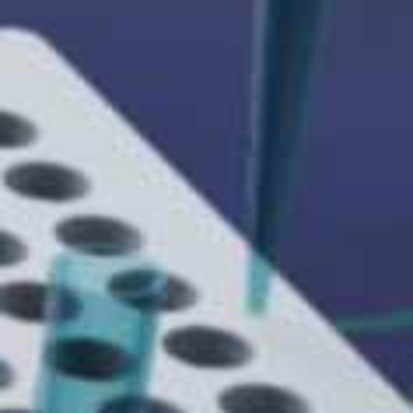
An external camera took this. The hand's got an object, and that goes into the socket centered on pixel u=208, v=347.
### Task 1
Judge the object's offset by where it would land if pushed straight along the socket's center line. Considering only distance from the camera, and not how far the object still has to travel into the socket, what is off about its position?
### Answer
It is too far from the camera
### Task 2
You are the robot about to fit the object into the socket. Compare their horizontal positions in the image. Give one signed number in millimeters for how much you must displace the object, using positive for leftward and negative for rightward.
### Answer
+3.4 mm
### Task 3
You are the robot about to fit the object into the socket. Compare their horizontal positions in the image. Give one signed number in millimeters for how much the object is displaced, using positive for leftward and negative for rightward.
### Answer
-3.4 mm
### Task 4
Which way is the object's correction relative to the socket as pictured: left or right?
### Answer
Left
